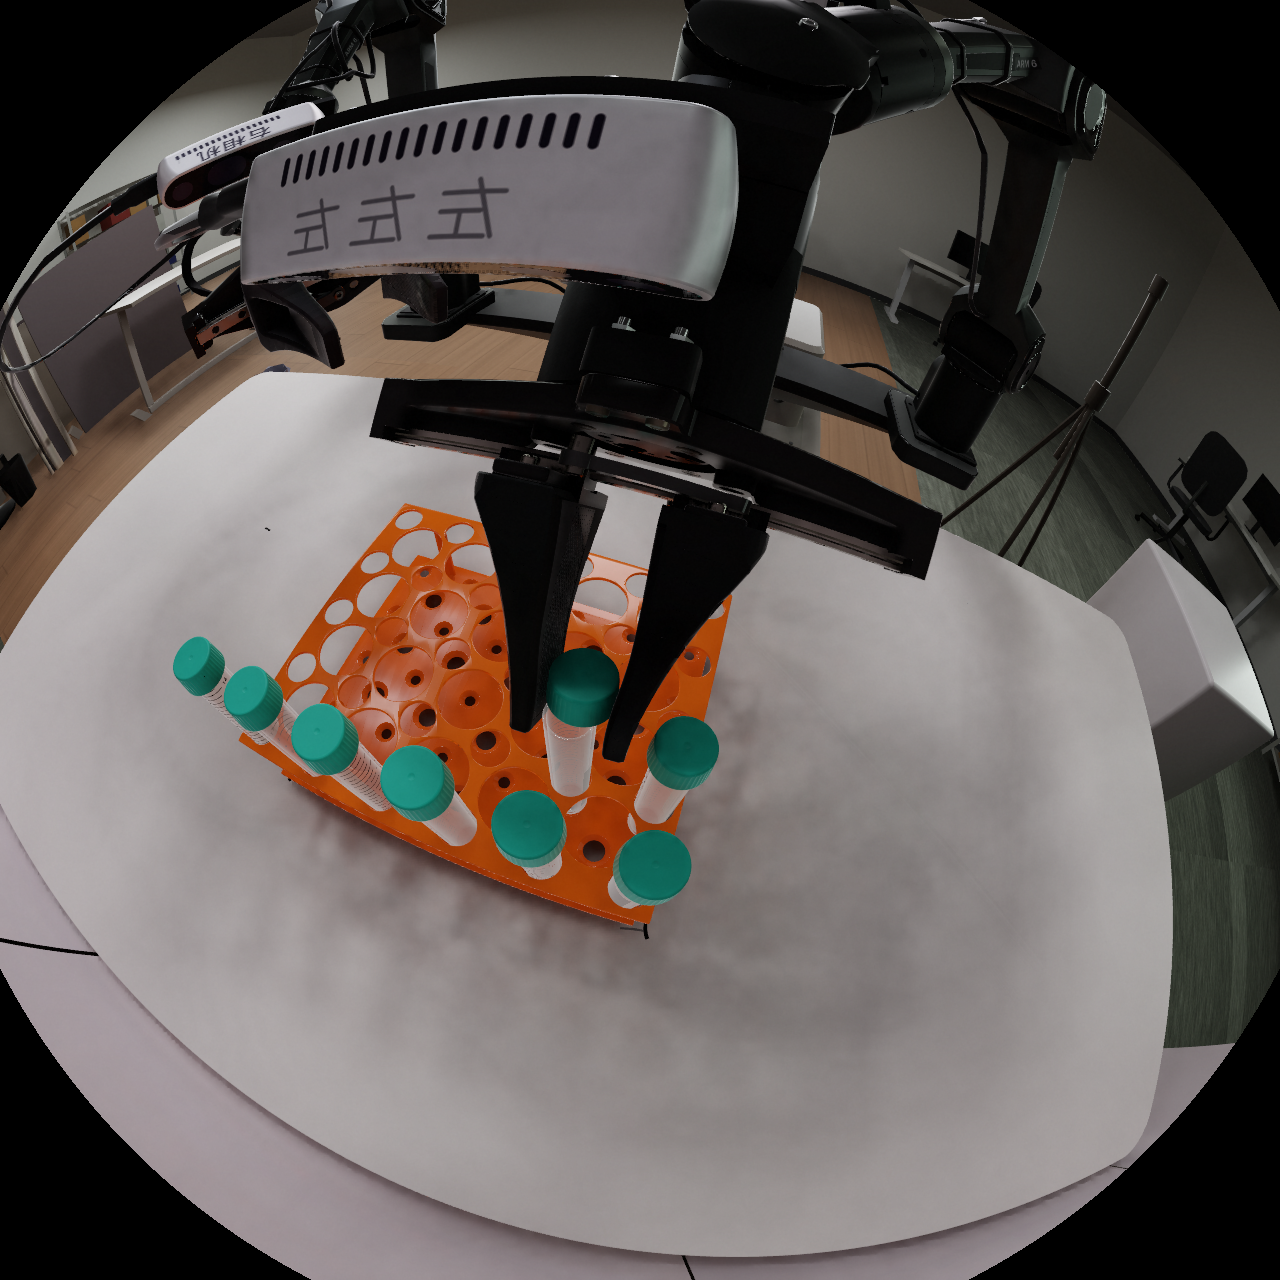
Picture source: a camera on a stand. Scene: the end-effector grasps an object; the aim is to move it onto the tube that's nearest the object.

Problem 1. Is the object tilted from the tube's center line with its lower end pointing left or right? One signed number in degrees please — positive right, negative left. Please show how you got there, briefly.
Lower end at (582, 697)
10 mm back along its center line: (584, 676)
If it were straight, that would be at (583, 680)
The difference has a component of 0.9 px right
At about 3.59 px/mm, that's 0.9 / 3.59 = 0.3 mm
Its top leans asin(0.3 / 10) = 2° that way, so its lower end points left
Final answer: -2
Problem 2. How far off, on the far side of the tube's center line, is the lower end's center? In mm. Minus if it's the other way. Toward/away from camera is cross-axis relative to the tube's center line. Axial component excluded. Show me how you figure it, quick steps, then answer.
Lower end at (582, 697), tube at (569, 716)
Gap along the axis ≈ 4.0 mm
Pushed straight on, it lands at (581, 703)
Its miss has a component of 13.4 px to the far side
Scale that way ≈ 3.0 px/mm
Offset = 13.4 / 3.0 = 4.5 mm
Final answer: 4.5
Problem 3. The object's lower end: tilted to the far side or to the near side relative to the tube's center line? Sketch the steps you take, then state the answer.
If it were straight, the object would be seen about 27° from end-on
It's seen about 35° from end-on
Its top leans 35 - 27 = 8° to the far side, so its lower end points to the near side
Final answer: near side
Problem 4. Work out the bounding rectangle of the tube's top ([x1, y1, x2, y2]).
[542, 691, 597, 741]
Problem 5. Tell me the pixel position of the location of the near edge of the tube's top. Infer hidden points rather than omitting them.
(568, 741)
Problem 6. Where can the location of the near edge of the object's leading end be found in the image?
(581, 728)
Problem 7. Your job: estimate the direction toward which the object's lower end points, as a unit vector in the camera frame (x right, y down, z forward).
[-0.15, 0.65, 0.74]
